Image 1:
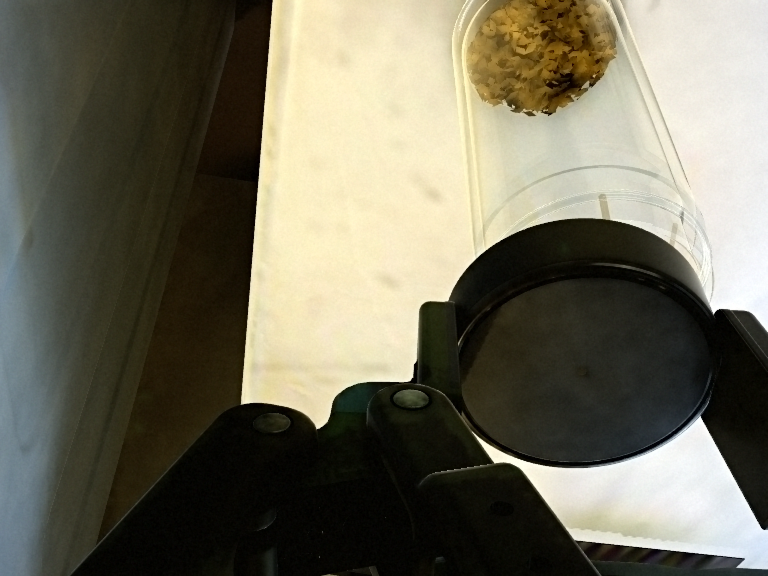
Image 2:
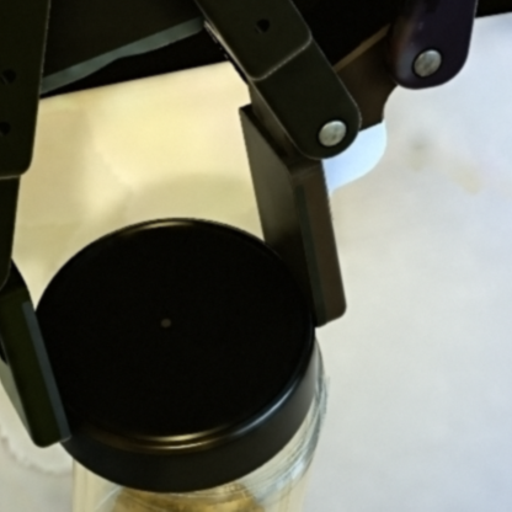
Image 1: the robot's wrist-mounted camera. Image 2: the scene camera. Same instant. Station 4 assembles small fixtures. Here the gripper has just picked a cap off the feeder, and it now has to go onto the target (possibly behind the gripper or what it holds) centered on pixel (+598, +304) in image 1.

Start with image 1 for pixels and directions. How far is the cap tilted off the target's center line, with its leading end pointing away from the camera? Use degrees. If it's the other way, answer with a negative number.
9
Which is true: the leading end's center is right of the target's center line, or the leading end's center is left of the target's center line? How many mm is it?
left, 5.6 mm
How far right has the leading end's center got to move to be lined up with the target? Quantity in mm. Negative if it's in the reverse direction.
5.6
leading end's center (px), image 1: [572, 327]
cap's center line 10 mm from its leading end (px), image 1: [579, 360]
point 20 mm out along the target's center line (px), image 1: [615, 385]
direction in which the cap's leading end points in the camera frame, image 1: [0.05, -0.59, 0.81]
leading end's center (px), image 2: [178, 373]
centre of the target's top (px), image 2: [201, 367]
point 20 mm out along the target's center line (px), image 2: [203, 317]
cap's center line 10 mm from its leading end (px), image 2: [173, 342]
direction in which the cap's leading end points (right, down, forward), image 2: [0.07, 0.59, 0.81]
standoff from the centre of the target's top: 4.7 mm
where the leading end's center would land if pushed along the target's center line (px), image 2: [177, 384]
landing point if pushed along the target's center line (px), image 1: [569, 309]
